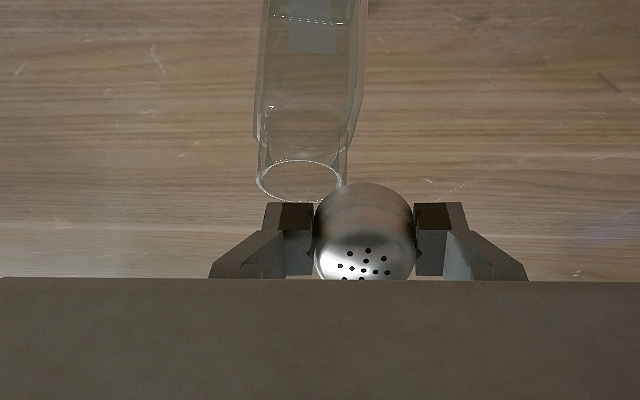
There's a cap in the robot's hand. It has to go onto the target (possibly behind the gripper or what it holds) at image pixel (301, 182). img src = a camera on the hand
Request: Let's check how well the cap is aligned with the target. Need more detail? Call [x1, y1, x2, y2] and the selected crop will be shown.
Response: [150, 40, 510, 400]
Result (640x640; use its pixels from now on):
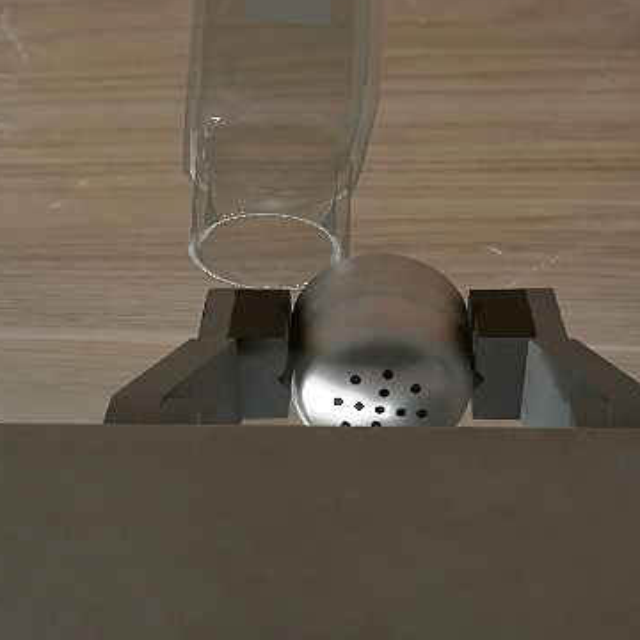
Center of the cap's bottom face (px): [379, 329]
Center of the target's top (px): [268, 253]
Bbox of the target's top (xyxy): [188, 208, 349, 292]
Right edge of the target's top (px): [350, 255]
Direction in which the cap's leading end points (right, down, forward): [0.06, -0.55, 0.83]
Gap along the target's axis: 13.0 mm
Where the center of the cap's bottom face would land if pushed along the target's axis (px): [379, 267]
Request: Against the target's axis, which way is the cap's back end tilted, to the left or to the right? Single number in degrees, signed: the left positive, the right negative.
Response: 1
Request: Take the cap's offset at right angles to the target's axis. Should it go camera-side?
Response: Yes.
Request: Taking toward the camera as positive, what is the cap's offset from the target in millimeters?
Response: -4.0 mm
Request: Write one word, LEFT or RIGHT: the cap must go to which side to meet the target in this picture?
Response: LEFT
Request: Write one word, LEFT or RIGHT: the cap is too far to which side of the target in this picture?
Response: RIGHT
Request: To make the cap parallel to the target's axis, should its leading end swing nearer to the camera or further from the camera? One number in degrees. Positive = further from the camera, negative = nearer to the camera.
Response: -27
